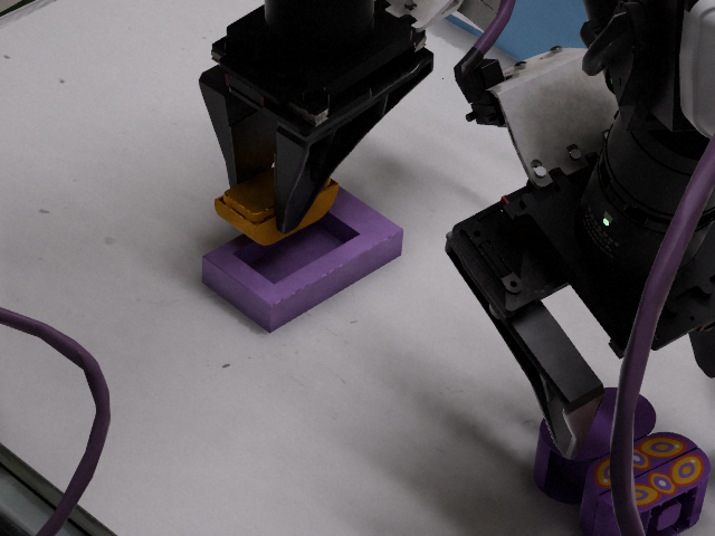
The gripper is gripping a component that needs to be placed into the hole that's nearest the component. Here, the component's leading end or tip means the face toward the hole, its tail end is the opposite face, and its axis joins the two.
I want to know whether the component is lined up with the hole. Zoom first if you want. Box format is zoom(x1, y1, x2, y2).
zoom(80, 80, 370, 370)
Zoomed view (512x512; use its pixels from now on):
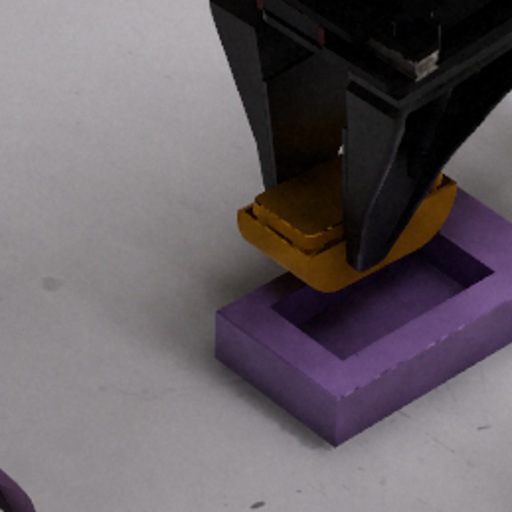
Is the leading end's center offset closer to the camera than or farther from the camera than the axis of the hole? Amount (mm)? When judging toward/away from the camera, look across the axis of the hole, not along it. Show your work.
Leading end at (344, 245), hole at (382, 289)
Gap along the axis ≈ 1.3 mm
Pushed straight in, it lands at (344, 248)
Its miss has a component of 39.0 px farther from the camera
Scale that way ≈ 2.05 px/mm
Offset = 39.0 / 2.05 = 19.0 mm
Answer: Farther, 19.0 mm
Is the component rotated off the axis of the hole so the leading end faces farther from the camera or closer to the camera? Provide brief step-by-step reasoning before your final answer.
If it were straight, the component would be seen about 51° from end-on
It's seen about 53° from end-on
Its tail end leans 53 - 51 = 2° farther from the camera, so its leading end points closer to the camera
Answer: Closer
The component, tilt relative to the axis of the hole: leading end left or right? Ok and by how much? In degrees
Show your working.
Leading end at (344, 245)
10 mm back along its center line: (346, 219)
If it were straight, that would be at (345, 220)
The difference has a component of 1.0 px right
At about 3.22 px/mm, that's 1.0 / 3.22 = 0.3 mm
Its tail end leans asin(0.3 / 10) = 2° that way, so its leading end points left
Answer: Left, 2°
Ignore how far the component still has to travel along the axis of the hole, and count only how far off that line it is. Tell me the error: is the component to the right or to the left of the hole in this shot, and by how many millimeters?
To the left, 12.6 millimeters
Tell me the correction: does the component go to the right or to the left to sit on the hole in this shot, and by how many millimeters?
To the right, 12.6 millimeters
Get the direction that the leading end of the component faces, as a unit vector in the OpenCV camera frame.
[-0.09, 0.79, 0.61]
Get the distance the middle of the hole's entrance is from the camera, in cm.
121.2 cm
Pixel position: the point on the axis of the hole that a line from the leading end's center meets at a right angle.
(383, 286)
